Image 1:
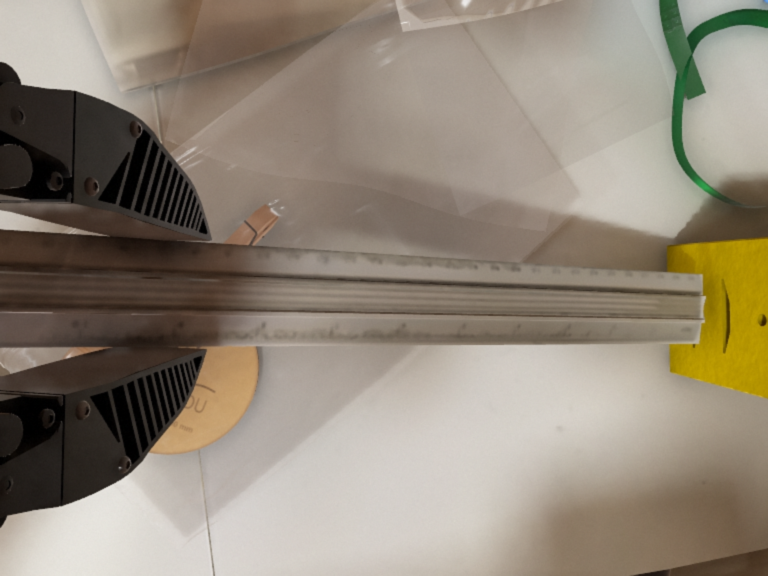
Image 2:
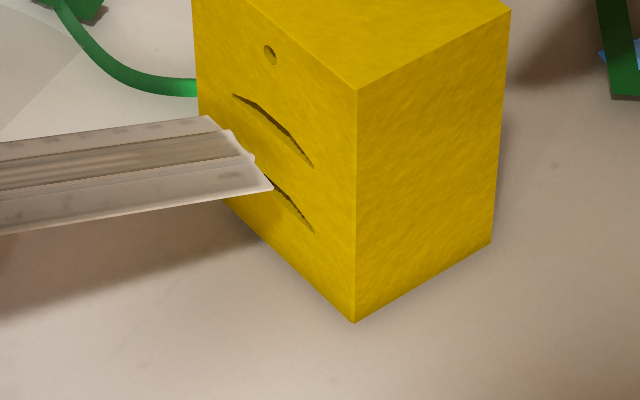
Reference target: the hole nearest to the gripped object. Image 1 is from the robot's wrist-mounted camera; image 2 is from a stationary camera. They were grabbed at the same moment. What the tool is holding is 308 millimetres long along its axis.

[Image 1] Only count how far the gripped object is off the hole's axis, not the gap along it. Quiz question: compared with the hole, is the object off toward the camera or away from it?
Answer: Away from it

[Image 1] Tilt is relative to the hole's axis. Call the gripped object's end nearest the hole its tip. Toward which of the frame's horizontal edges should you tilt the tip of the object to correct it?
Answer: Toward the top edge

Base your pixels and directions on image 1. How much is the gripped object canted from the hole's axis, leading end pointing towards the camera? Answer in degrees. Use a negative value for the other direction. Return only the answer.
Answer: -19

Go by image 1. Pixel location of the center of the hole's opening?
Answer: (726, 316)

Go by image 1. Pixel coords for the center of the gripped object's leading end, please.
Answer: (702, 309)

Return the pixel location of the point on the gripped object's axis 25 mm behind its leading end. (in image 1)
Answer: (663, 308)

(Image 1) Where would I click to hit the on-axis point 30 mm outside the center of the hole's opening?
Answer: (663, 319)

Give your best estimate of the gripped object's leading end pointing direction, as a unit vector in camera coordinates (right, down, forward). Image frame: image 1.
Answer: [0.90, 0.03, 0.43]

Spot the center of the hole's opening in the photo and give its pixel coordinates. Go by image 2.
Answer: (272, 124)

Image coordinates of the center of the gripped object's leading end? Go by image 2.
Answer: (240, 148)

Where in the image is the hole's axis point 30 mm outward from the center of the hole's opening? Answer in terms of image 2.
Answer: (171, 177)

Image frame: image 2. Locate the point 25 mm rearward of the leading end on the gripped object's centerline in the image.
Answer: (155, 160)

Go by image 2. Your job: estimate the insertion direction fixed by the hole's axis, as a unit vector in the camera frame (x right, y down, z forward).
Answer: [0.79, -0.43, 0.43]

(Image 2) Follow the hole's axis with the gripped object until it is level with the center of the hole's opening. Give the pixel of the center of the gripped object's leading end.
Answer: (265, 135)

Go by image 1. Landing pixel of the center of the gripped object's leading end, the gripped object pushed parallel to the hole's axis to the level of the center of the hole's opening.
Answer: (717, 308)

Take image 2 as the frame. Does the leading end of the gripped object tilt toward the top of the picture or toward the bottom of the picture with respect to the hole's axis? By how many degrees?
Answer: 16° down

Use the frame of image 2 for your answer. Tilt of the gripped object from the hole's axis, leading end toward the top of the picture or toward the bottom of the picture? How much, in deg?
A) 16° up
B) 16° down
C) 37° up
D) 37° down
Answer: B
